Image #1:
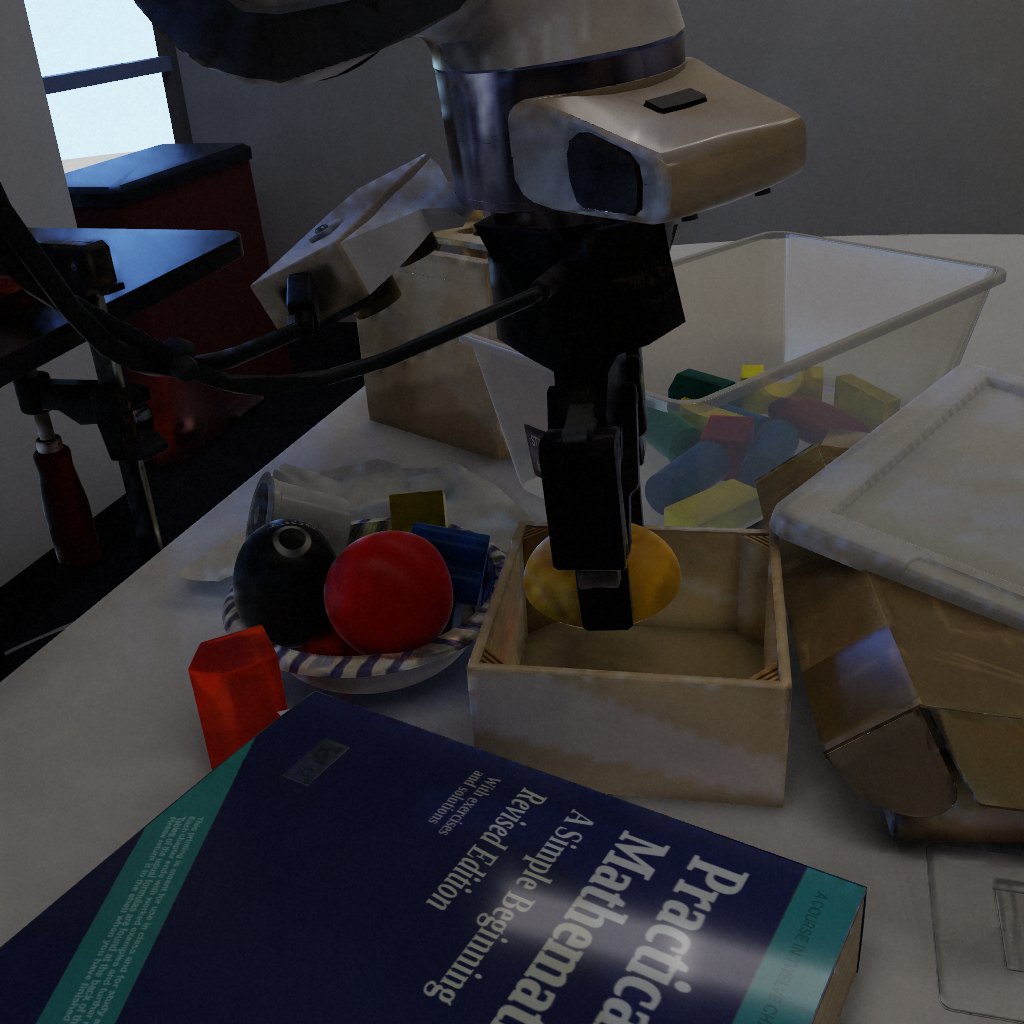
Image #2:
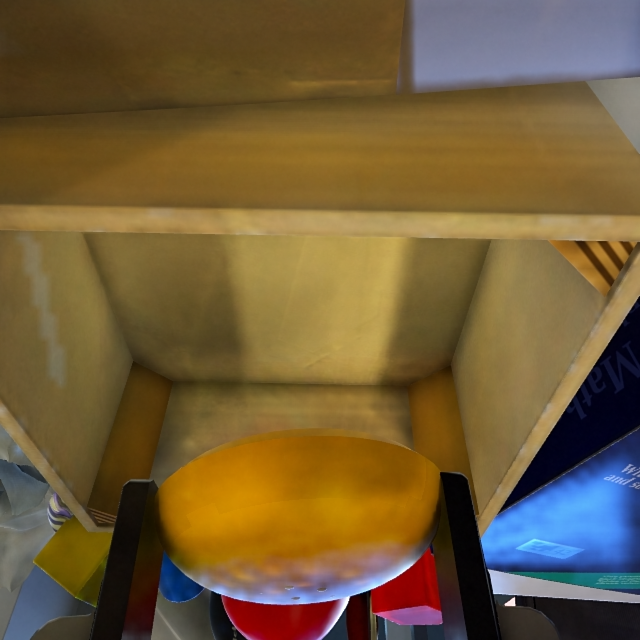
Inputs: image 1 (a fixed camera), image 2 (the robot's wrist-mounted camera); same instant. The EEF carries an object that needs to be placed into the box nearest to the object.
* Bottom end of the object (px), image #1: (602, 585)
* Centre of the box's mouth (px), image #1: (636, 592)
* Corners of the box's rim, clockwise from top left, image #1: (525, 525), (769, 532), (779, 680), (477, 664)
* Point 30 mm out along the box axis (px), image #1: (635, 535)
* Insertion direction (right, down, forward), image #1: [0.06, 0.89, 0.46]
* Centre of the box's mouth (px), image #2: (274, 434)
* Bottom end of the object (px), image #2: (300, 490)
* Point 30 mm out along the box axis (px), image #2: (264, 564)
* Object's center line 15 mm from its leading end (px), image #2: (304, 551)
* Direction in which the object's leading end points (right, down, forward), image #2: [-0.08, -0.76, 0.65]
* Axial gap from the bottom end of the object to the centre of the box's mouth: 7.2 mm
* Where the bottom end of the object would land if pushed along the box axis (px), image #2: (302, 464)
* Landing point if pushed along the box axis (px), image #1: (602, 598)
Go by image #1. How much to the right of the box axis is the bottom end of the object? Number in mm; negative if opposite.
-15.4
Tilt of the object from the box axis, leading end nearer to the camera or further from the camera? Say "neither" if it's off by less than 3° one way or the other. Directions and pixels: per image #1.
Further
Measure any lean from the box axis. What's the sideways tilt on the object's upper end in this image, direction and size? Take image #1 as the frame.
Left, 2°
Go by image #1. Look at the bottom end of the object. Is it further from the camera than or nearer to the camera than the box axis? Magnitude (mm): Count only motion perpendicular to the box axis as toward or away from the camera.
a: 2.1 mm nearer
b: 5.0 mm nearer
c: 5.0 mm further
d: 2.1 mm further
b
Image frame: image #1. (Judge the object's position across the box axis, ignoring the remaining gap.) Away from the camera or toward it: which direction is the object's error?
Toward the camera.
